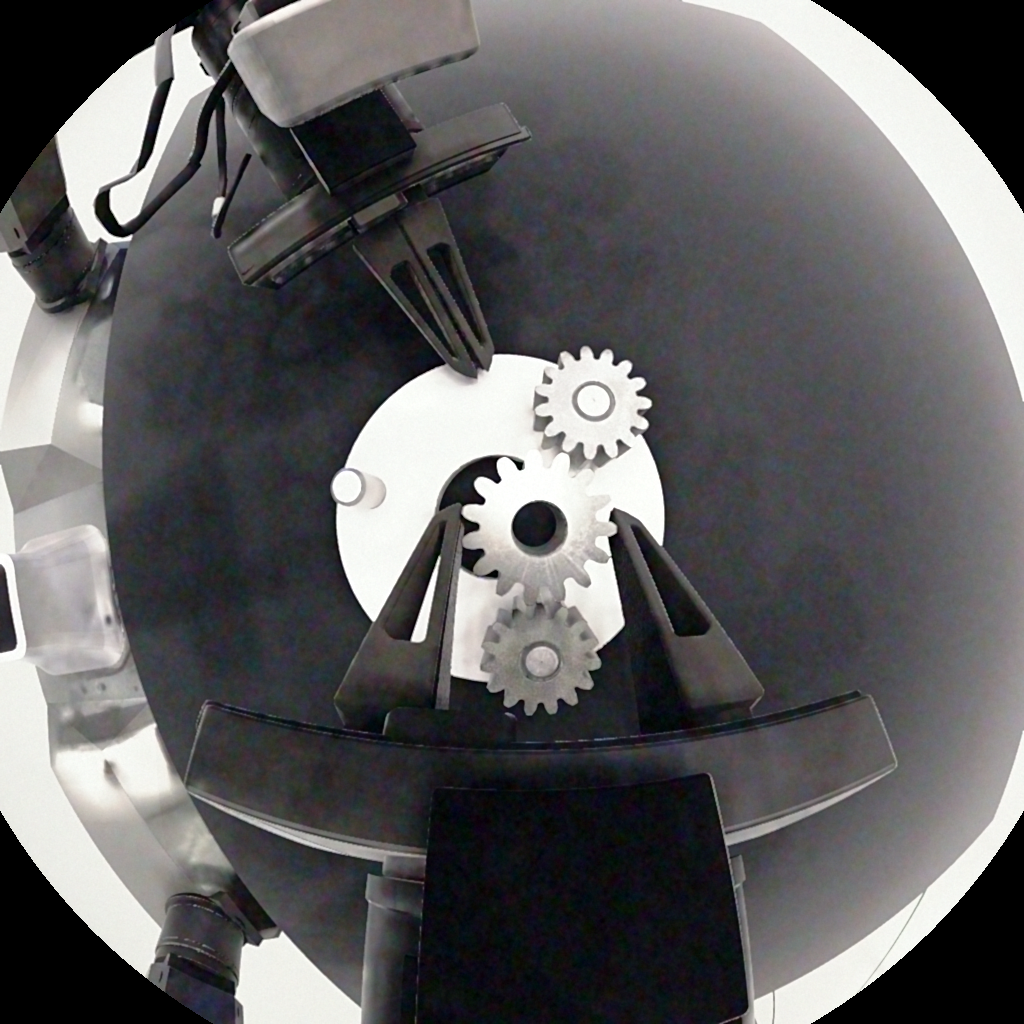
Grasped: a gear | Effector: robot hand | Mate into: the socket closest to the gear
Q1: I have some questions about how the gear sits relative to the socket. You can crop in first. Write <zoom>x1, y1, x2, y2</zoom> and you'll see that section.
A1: <zoom>380, 360, 690, 670</zoom>
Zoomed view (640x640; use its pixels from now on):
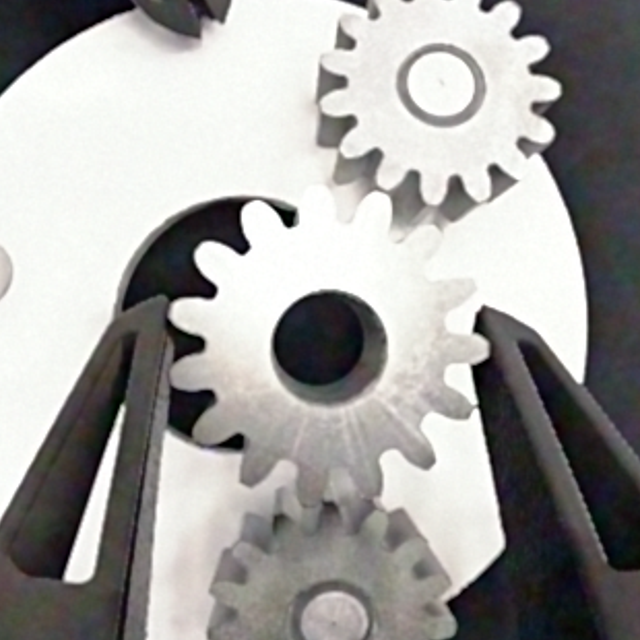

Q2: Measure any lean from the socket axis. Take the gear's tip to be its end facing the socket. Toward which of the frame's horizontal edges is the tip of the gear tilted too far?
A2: Toward the top edge

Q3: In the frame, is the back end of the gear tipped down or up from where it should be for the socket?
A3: down

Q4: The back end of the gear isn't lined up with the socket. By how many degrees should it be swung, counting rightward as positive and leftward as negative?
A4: -1.7°

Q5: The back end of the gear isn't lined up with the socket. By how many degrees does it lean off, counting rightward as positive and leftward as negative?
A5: +1.7°

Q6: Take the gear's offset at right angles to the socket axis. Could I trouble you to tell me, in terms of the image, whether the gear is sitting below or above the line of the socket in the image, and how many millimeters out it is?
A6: Below, 3 mm

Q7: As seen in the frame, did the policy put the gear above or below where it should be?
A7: Below

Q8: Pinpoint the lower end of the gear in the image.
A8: (317, 339)

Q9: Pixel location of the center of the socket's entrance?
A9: (240, 324)

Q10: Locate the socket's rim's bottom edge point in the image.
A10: (240, 455)

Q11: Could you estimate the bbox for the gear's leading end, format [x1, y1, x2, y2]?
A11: [186, 207, 447, 468]

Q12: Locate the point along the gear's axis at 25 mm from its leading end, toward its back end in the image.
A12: (328, 346)

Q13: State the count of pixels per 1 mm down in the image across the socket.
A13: 5.2

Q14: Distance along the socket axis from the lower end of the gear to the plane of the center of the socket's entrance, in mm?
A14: Can't tell exactly when looking along the axis: roughly 15 to 32 mm. A side view would help.

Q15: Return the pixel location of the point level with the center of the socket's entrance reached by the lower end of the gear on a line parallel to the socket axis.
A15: (313, 340)

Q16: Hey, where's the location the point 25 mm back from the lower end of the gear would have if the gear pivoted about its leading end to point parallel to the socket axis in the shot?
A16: (322, 337)

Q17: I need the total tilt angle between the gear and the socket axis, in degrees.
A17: 3.1°
